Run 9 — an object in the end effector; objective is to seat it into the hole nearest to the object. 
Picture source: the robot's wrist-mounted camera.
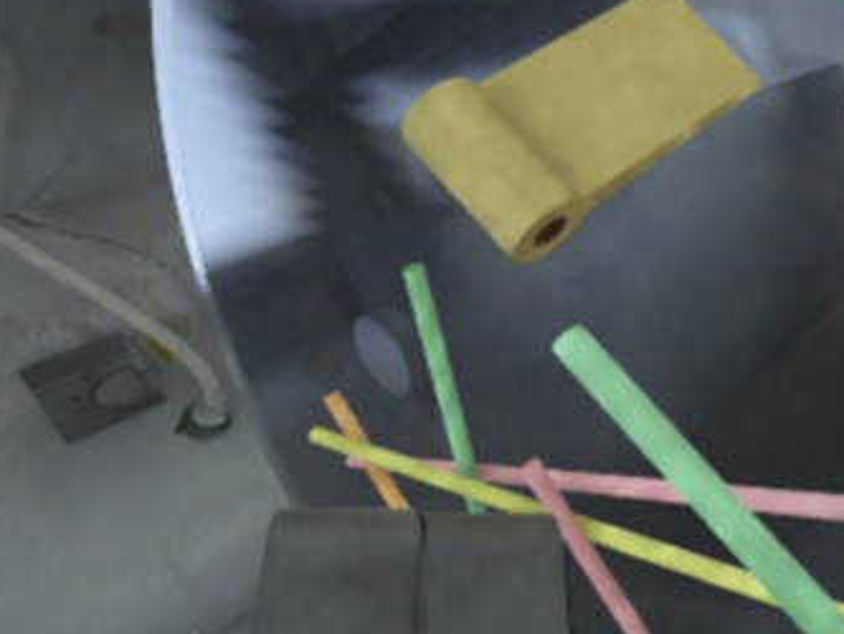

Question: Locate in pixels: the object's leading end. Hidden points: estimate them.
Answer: x=568, y=338
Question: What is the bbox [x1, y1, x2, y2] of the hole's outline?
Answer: [534, 217, 566, 245]
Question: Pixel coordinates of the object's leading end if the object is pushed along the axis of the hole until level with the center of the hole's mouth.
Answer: x=502, y=266
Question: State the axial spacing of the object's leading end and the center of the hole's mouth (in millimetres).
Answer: 15.9 mm
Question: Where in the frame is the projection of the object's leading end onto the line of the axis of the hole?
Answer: x=614, y=301
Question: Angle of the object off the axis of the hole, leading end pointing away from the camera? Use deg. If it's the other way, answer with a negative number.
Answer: 8
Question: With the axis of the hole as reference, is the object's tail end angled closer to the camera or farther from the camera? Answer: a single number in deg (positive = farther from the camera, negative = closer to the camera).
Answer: -8
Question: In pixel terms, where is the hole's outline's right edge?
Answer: x=566, y=218
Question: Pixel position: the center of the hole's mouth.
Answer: x=550, y=231
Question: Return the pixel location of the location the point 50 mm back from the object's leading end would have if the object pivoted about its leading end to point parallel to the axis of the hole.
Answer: x=782, y=575
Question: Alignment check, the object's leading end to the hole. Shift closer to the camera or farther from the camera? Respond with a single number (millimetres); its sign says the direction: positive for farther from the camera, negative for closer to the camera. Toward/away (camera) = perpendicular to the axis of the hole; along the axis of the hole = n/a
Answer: 1.6
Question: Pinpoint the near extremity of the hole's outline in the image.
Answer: x=546, y=225
